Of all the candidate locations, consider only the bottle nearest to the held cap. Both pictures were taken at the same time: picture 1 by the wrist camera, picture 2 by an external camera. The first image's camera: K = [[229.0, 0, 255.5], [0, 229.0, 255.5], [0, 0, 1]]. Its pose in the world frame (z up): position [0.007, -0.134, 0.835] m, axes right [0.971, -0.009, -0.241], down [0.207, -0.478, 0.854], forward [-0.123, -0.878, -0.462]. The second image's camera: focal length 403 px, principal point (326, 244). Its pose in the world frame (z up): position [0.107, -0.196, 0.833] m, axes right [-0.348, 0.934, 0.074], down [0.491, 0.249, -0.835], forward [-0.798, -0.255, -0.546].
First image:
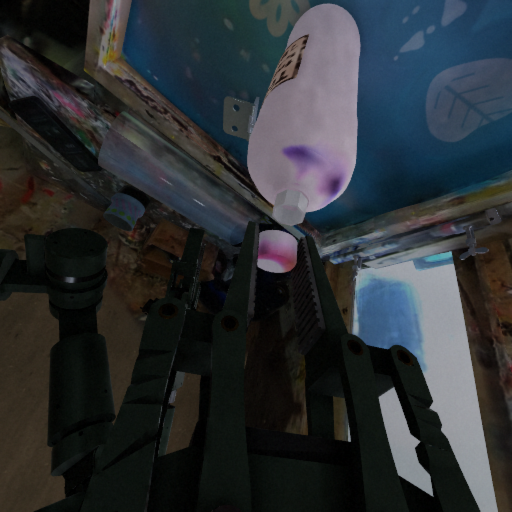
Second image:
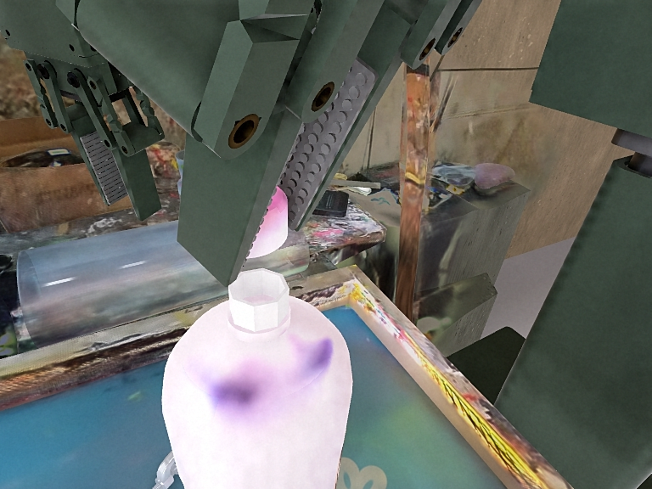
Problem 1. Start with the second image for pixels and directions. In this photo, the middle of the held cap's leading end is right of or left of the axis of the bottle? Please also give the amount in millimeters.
Left, 2.9 mm
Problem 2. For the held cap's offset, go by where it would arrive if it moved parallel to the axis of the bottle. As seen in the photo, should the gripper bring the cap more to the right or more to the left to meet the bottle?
It should bring it more to the right.
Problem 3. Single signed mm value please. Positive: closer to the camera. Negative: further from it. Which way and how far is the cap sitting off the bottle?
-5.9
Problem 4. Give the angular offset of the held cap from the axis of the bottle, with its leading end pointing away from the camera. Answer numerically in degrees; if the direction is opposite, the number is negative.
5
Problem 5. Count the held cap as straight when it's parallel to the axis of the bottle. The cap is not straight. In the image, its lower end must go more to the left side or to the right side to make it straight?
left
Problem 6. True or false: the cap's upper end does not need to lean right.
false
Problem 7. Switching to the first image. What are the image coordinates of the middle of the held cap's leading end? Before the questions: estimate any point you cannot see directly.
(276, 242)
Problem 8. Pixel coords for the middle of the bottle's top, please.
(288, 215)
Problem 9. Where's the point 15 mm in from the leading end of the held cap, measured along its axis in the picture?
(273, 262)
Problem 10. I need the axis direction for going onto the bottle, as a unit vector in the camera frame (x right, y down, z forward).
[0.24, -0.85, 0.46]
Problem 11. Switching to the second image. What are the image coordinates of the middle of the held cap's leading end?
(249, 234)
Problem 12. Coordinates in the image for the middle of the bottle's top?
(258, 286)
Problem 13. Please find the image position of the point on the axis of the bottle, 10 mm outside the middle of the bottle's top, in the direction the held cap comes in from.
(258, 264)
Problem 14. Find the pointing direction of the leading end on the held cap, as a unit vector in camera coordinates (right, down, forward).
[-0.05, 0.78, 0.63]
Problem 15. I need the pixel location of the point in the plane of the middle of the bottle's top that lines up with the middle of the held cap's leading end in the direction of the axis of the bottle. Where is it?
(250, 276)
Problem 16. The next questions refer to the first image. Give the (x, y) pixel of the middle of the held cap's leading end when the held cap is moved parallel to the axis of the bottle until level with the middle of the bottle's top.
(281, 219)
